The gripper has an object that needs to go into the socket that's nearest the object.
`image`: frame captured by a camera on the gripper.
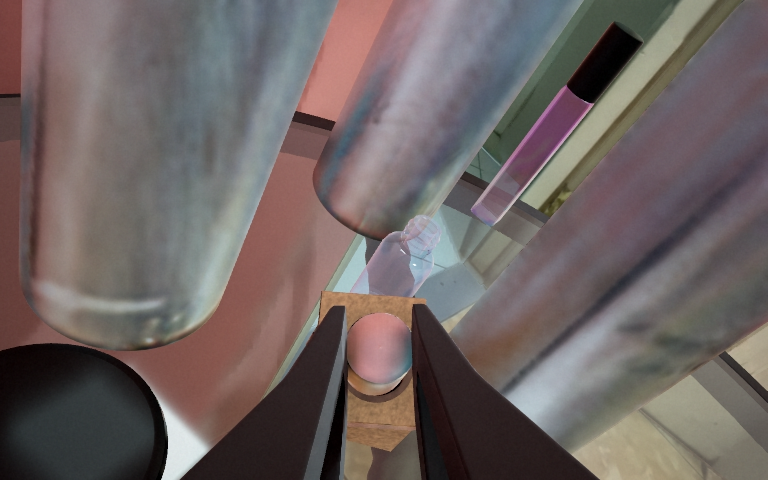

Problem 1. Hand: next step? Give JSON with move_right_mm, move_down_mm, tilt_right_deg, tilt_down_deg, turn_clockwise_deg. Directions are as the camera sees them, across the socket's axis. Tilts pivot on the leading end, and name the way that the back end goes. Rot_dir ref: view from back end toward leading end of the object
{"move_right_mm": 1.5, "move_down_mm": -2.6, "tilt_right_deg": -2, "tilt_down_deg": 1, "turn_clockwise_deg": 0}
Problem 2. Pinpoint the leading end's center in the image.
(373, 363)
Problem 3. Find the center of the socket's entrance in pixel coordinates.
(376, 363)
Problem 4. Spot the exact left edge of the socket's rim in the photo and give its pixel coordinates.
(345, 363)
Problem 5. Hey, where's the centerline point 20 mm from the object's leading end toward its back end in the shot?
(379, 348)
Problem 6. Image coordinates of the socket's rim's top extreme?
(376, 332)
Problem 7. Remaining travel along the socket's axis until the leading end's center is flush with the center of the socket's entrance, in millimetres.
Hard to tell when looking along the axis: roughly 9 to 27 mm. A side view would help.
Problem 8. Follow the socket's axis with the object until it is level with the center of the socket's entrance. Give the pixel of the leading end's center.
(371, 372)
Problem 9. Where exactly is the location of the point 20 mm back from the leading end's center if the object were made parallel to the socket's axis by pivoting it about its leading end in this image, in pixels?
(377, 350)
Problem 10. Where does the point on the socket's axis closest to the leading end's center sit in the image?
(379, 353)
